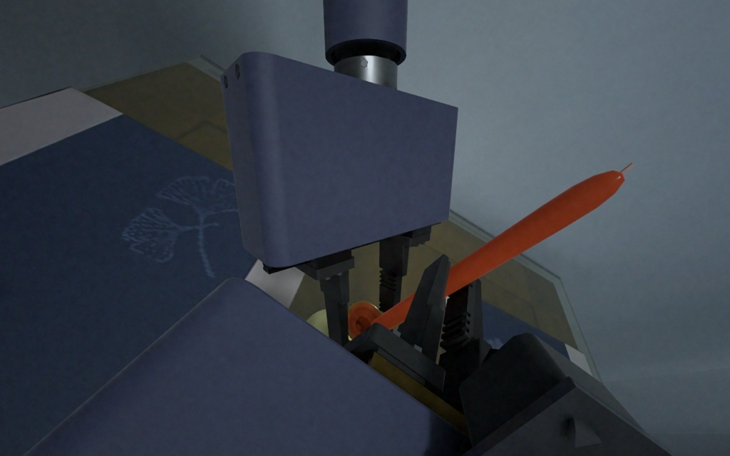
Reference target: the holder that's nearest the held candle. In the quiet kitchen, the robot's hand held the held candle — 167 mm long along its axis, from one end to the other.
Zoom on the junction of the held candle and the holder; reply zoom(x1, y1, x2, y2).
zoom(340, 290, 450, 400)
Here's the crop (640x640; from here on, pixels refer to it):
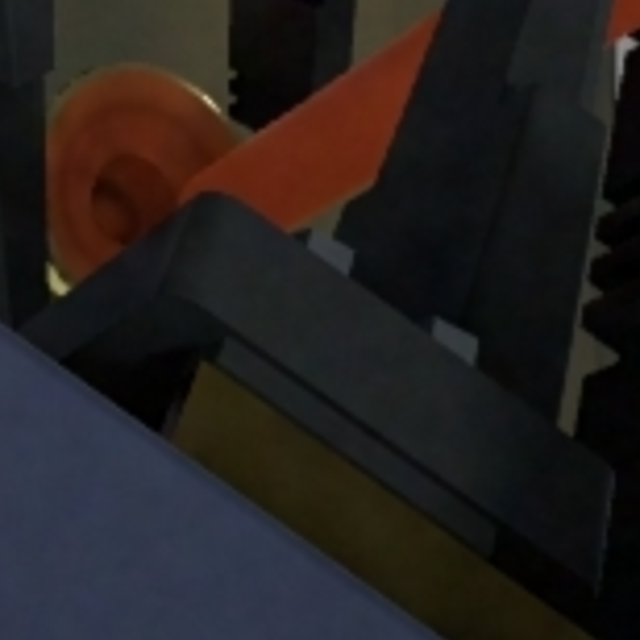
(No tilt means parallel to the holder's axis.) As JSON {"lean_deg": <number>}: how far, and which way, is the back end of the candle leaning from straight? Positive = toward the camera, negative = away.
{"lean_deg": 2}
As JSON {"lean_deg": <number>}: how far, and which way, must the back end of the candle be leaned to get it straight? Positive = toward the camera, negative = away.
{"lean_deg": -2}
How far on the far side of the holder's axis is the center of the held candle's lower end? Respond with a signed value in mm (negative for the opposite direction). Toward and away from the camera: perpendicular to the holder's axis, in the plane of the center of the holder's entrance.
5.8
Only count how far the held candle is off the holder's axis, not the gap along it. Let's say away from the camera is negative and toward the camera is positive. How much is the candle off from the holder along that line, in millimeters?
-5.8 mm
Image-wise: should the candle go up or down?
Up
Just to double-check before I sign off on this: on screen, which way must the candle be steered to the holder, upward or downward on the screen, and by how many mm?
Upward, 7.1 mm
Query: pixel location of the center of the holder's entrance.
(151, 190)
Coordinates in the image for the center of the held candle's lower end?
(214, 219)
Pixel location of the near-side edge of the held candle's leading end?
(181, 239)
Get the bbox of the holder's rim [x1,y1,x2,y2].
[45, 75, 251, 315]
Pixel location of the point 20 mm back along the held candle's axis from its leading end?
(288, 172)
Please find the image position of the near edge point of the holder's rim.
(60, 242)
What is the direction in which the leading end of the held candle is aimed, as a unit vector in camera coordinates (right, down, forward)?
[-0.42, 0.57, 0.70]
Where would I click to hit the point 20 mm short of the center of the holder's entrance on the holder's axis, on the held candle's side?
(227, 141)
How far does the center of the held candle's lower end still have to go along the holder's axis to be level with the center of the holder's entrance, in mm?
1.3 mm
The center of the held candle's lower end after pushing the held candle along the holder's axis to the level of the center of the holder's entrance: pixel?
(209, 221)
